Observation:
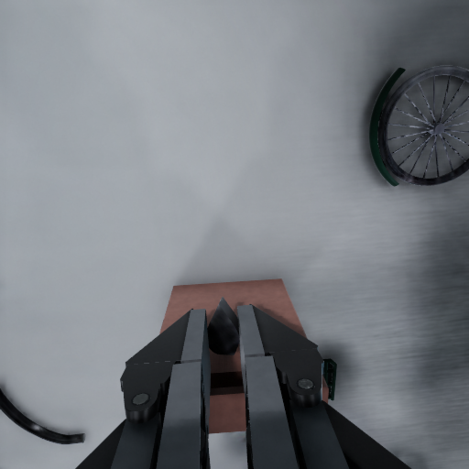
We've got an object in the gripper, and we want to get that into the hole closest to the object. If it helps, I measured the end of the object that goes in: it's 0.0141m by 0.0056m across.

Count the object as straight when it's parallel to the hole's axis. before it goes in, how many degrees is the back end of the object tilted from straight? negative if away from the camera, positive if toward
+5°

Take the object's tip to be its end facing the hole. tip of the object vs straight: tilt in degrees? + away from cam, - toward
+5°

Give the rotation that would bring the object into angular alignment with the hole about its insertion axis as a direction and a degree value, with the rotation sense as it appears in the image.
anticlockwise 16 deg

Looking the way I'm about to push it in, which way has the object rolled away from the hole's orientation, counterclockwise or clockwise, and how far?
Clockwise, 16°.

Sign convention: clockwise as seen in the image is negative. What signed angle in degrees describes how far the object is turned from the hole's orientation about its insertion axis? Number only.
-16

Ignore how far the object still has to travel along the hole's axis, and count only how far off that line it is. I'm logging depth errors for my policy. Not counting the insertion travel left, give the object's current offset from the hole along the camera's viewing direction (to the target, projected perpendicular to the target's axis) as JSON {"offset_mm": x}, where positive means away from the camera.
{"offset_mm": 9}

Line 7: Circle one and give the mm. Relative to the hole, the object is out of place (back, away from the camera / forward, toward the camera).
Back, away from the camera, 9 mm

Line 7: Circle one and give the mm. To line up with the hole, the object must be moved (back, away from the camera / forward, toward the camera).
Forward, toward the camera, 9 mm

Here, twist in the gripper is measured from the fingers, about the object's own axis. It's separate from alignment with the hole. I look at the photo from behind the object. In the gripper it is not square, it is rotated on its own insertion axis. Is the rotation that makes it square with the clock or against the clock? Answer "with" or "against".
against

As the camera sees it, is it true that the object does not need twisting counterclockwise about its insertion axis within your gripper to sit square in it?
No
